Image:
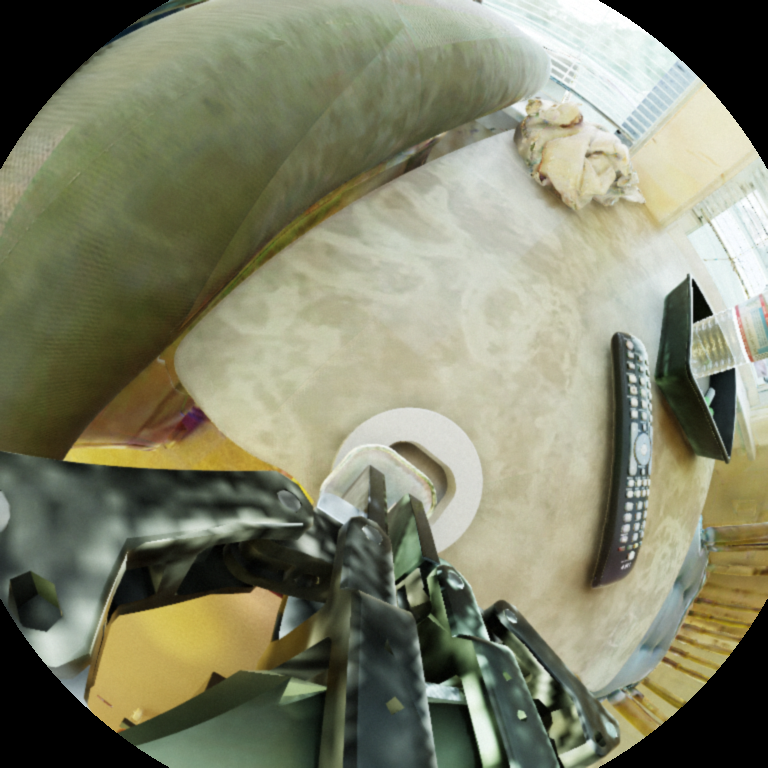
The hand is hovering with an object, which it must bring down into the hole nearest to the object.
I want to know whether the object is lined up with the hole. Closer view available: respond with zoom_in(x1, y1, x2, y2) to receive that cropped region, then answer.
zoom_in(260, 360, 560, 660)
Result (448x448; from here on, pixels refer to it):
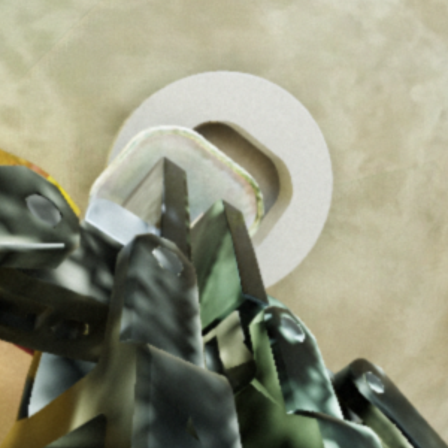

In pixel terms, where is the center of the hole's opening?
(226, 190)

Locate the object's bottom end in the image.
(176, 206)

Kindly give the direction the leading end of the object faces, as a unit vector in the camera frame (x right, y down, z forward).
[-0.12, -0.03, 0.99]

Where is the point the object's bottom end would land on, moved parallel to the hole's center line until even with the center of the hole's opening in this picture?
(161, 191)

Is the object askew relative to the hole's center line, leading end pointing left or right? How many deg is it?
Right, 3 degrees

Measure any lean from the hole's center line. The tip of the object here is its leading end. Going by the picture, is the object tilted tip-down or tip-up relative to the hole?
tip-up

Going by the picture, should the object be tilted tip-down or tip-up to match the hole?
tip-down
